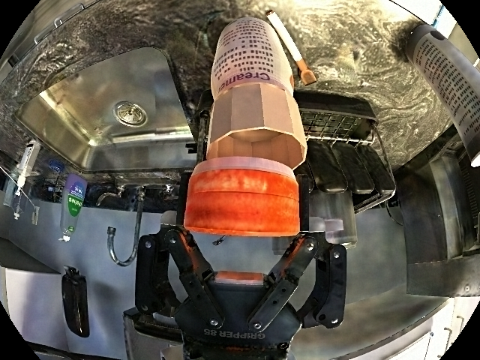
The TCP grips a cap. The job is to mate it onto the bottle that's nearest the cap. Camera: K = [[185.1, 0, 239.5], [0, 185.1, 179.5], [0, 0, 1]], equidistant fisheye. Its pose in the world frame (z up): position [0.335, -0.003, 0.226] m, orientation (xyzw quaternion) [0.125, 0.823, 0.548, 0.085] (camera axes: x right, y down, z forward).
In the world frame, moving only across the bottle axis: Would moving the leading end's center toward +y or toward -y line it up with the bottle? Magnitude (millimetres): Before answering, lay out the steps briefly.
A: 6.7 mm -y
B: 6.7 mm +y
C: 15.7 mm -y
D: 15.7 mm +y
Move to the right ≈ 8.7 mm, along [-0.97, 0.24, 0.00]
Move further from the camera ≈ -9.1 mm, along [0.24, 0.97, 0.00]
y: 8.7 × 0.24 + -9.1 × 0.97 = -6.7 mm
Answer: A
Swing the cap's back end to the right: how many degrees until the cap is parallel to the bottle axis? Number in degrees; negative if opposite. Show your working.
Leading end at (243, 174)
30 mm back along its center line: (241, 220)
If it were straight, that would be at (244, 219)
The difference has a component of 2.7 px to the left
At about 1.6 px/mm, that's 2.7 / 1.6 = 1.7 mm
Its back end leans asin(1.7 / 30) = 3° that way, so its leading end points to the right
Answer: +3
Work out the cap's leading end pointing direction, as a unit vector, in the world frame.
[-0.09, -0.12, -0.99]
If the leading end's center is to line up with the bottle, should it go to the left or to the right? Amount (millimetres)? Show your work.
Leading end at (243, 174), bottle at (256, 158)
Gap along the axis ≈ 7.0 mm
Pushed straight on, it lands at (243, 165)
Its miss has a component of 13.2 px to the left
Scale that way ≈ 1.52 px/mm
Offset = 13.2 / 1.52 = 8.7 mm
Answer: 8.7 mm right
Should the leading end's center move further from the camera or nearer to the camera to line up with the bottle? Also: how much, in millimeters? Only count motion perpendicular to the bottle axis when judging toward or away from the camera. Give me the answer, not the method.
9.1 mm nearer
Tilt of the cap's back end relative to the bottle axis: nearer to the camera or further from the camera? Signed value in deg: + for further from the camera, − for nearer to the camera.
+8
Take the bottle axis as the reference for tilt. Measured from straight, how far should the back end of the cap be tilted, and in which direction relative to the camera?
8°, toward the camera
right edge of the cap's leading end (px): (293, 176)
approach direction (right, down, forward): [0.00, -0.92, 0.39]
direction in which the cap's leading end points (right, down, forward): [0.05, -0.97, 0.25]
